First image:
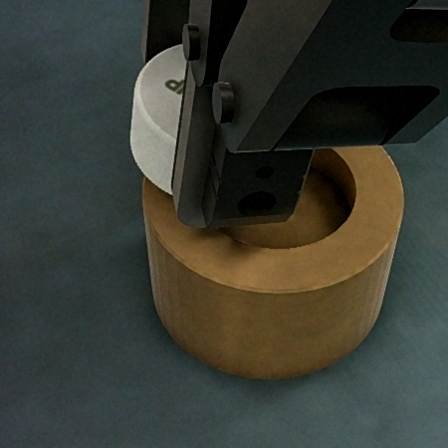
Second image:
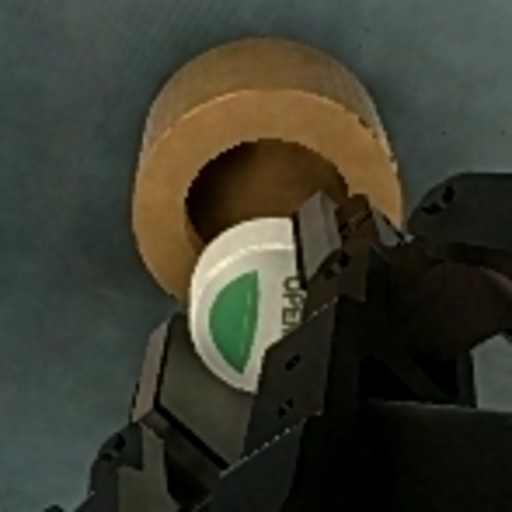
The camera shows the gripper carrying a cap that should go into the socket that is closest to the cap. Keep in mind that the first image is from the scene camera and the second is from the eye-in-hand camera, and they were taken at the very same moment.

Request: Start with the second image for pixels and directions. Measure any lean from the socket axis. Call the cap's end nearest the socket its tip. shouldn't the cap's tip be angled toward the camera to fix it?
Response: yes
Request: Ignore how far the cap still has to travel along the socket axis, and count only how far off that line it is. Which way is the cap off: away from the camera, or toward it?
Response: away
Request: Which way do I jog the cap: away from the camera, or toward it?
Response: toward
